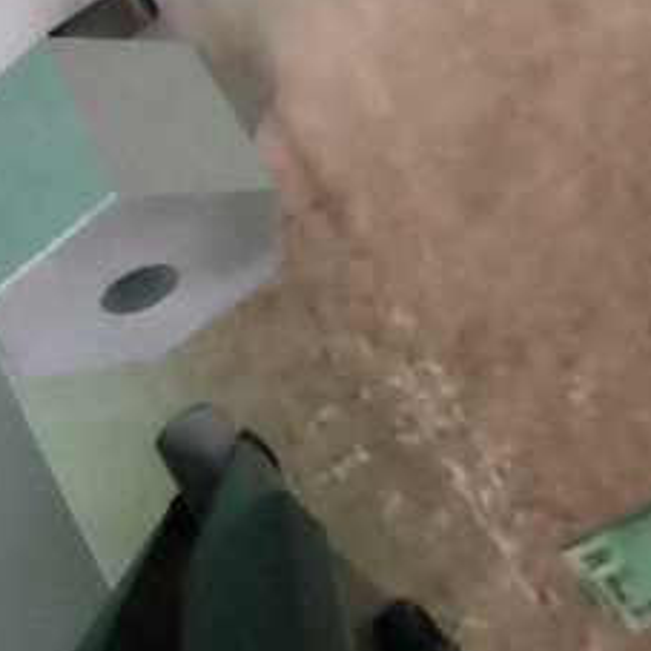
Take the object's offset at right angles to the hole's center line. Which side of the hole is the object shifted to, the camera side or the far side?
The camera side, 2.4 mm.

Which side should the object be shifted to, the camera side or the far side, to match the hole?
The far side, 2.4 mm.

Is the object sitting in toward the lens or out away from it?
in

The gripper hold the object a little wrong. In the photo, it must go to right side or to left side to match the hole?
Right side

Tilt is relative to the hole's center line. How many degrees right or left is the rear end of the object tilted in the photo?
8° right.

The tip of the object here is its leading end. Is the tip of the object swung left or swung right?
It's swung left.
